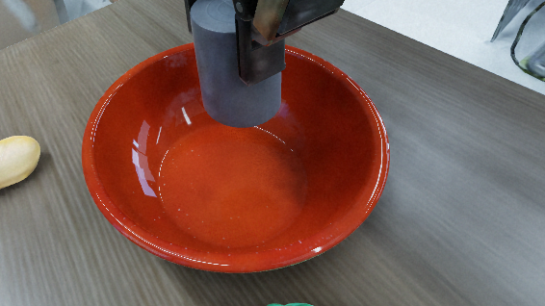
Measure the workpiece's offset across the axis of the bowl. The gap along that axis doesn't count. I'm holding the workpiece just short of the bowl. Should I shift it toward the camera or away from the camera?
I should shift it toward the camera.
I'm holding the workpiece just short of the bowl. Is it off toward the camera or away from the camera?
It's off away from the camera.
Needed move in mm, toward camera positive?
9.4 mm
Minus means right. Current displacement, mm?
-11.6 mm
